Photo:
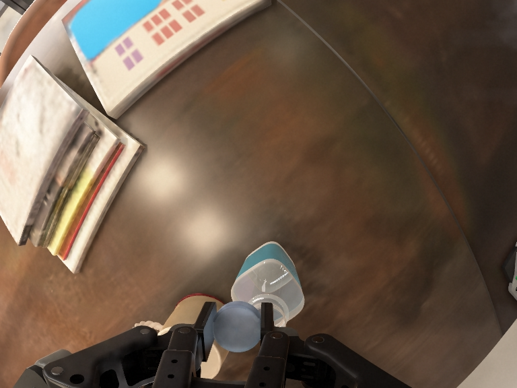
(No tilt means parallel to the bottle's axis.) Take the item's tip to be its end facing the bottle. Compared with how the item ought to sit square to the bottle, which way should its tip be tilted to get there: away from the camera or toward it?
Toward it
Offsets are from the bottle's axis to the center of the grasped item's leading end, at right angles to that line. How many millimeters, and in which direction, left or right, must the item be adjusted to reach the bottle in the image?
17.3 mm, right
